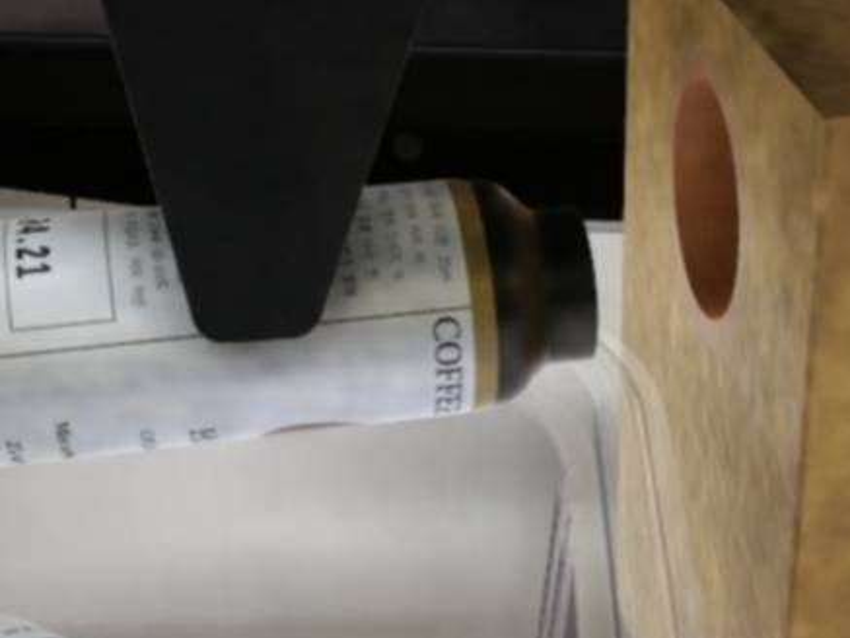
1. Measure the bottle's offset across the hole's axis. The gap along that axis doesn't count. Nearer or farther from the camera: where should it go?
farther
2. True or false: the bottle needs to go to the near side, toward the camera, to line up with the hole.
False
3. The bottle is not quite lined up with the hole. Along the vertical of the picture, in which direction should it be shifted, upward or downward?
Upward
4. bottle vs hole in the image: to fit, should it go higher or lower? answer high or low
high
